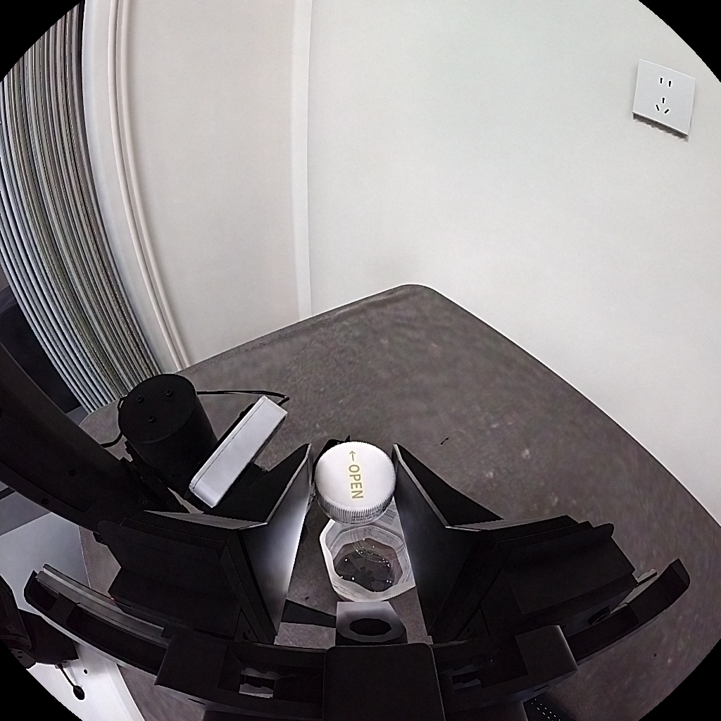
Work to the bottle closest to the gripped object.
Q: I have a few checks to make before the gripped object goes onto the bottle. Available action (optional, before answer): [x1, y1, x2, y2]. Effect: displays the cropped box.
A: [240, 410, 440, 610]
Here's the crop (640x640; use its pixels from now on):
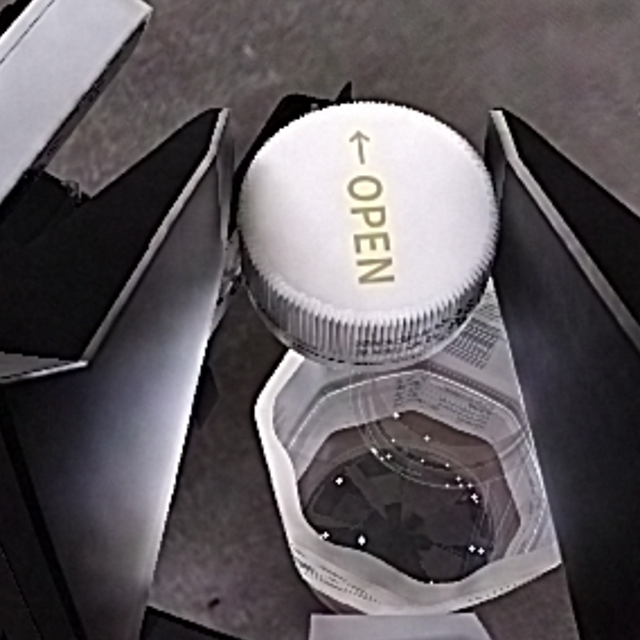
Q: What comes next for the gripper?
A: Tilt the gripped object's top 4° toward the viewer, pivoting on its leading end. Move the gripped object 15 mm to the right and 5 mm toward the viewer. Then push it straight on.
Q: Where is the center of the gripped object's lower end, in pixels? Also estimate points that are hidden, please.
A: [364, 262]
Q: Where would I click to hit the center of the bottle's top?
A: [464, 362]
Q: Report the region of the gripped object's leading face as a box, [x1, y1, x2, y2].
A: [243, 162, 484, 373]
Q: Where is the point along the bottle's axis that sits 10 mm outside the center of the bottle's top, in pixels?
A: [472, 339]
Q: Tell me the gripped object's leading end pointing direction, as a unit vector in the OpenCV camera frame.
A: [-0.06, 0.77, 0.64]
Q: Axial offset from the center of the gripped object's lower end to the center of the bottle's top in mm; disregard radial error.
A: 17 mm
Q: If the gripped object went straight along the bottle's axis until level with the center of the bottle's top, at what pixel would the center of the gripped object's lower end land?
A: [362, 310]
